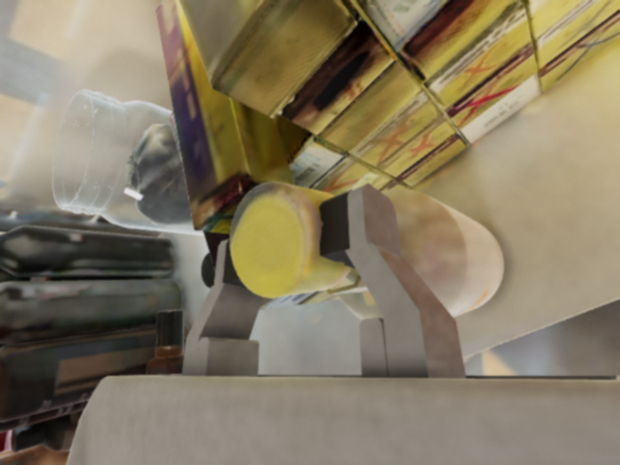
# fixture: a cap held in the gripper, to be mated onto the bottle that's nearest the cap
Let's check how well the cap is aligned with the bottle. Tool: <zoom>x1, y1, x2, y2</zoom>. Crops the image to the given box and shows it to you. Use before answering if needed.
<zoom>280, 160, 450, 330</zoom>
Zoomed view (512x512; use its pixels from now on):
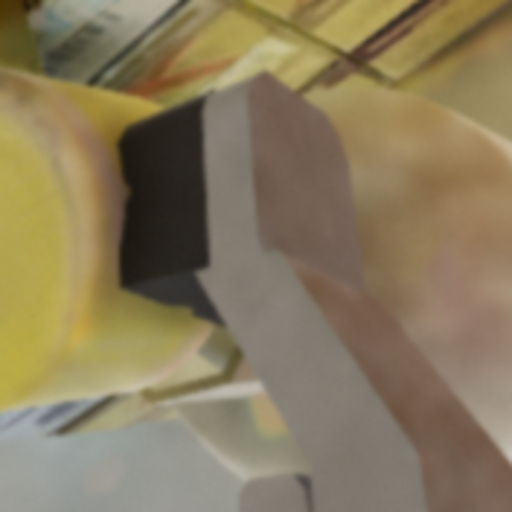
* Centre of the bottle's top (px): (165, 284)
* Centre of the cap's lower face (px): (111, 243)
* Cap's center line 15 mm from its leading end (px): (23, 240)
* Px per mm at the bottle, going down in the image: 8.5
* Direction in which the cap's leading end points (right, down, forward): [0.62, 0.04, 0.78]
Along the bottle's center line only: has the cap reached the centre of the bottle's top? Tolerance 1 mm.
No
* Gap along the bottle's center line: 7 mm
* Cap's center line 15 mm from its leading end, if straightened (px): (23, 232)
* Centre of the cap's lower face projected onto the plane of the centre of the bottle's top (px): (147, 248)
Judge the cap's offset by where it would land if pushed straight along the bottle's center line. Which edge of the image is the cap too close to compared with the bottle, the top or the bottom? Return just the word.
top
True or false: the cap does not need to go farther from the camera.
True
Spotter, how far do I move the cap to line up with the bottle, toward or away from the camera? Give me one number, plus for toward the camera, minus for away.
+3 mm
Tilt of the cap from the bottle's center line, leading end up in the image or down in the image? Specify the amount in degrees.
Up, 3 deg
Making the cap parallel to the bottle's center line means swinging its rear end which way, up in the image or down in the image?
Up
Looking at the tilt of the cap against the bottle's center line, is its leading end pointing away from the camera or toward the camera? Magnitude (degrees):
Away, 1 deg
